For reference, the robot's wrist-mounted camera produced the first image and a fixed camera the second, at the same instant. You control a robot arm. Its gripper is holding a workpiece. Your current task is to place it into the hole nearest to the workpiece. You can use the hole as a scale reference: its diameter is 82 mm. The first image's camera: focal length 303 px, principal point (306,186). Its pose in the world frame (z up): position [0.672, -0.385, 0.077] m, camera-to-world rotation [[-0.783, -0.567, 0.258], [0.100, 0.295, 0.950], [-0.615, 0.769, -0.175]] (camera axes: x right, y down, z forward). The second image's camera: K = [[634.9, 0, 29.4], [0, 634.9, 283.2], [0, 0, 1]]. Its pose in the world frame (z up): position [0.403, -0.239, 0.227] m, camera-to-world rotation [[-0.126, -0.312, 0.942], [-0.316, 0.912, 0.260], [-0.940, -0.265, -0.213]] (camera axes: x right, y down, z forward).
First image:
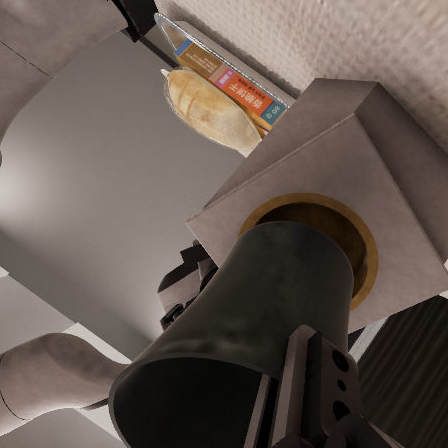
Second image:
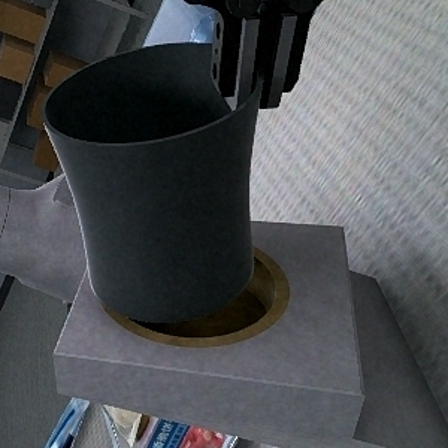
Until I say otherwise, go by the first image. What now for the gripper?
Swing the workpiece's back end 8° to the near side, pivoting on its leading end. Move the workpiece 0.007 m right and 0.008 m to the near side. Then push it straight in.
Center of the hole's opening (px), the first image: (305,261)
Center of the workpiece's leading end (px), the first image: (289,275)
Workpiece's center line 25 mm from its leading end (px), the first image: (280,303)
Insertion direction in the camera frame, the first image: [0.11, -0.27, 0.96]
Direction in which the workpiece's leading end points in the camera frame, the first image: [0.16, -0.38, 0.91]
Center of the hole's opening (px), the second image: (190,283)
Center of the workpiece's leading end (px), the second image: (169,268)
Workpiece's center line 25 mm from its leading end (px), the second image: (164,228)
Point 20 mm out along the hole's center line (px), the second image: (191,250)
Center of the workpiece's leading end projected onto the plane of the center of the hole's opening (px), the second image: (169,280)
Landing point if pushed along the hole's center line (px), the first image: (291,268)
